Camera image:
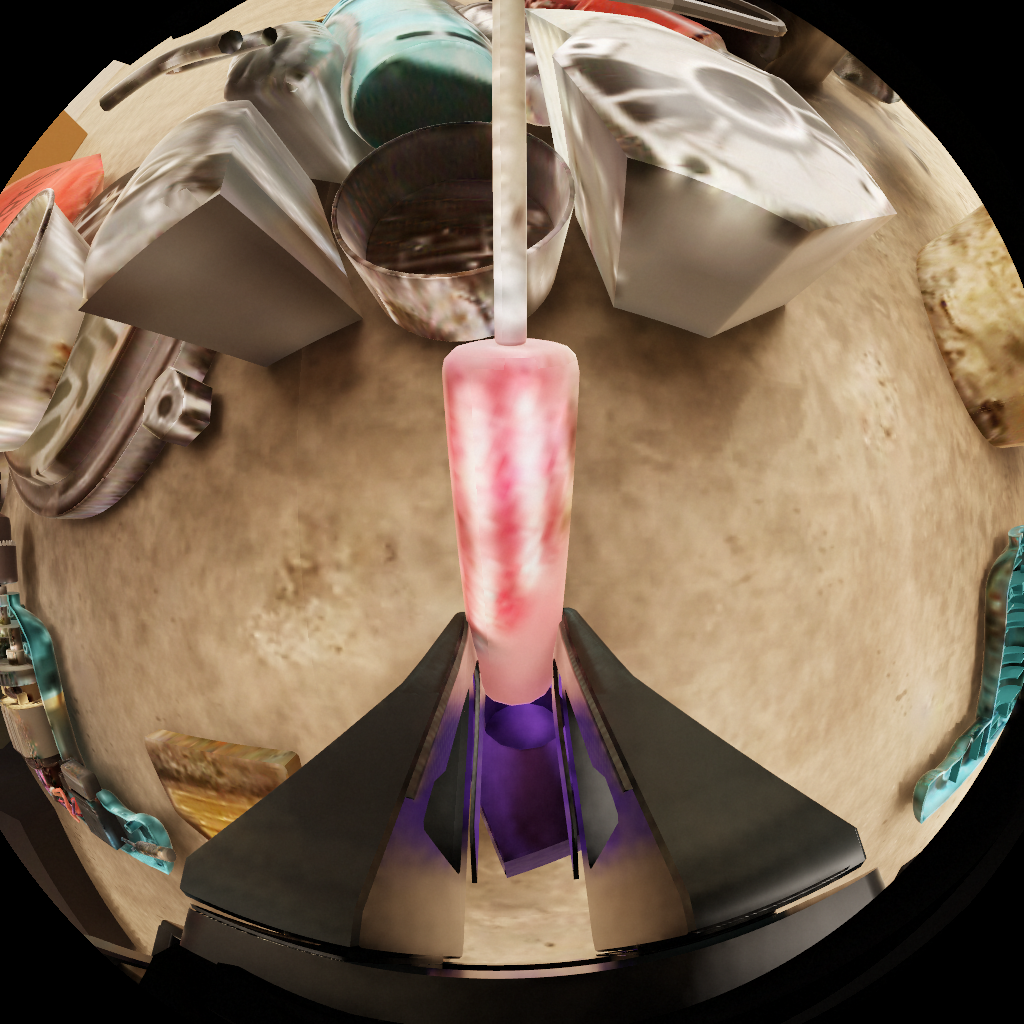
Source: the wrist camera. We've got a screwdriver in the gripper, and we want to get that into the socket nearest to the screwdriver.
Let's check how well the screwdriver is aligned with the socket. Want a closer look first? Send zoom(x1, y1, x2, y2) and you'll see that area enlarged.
zoom(240, 320, 710, 790)
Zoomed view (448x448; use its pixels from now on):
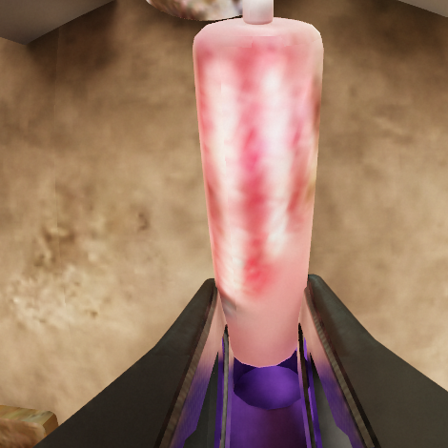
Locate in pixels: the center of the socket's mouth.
(270, 374)
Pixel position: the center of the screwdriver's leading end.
(262, 339)
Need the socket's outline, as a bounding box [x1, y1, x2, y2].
[229, 343, 311, 408]
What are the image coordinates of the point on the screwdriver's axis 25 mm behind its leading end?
(261, 280)
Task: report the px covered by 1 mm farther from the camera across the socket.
2.5
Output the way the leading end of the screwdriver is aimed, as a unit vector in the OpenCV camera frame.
[0.01, 0.84, 0.54]
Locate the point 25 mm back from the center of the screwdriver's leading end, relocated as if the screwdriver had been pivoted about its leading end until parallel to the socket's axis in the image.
(259, 274)
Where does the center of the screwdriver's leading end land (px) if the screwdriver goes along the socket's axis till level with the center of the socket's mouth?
(263, 375)
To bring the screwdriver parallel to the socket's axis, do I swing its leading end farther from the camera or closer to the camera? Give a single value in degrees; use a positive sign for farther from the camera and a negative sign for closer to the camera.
-4
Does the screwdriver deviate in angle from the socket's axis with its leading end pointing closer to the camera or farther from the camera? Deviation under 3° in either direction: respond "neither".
farther
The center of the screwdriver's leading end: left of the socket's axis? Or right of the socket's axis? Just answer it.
left
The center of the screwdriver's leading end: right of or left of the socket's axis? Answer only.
left
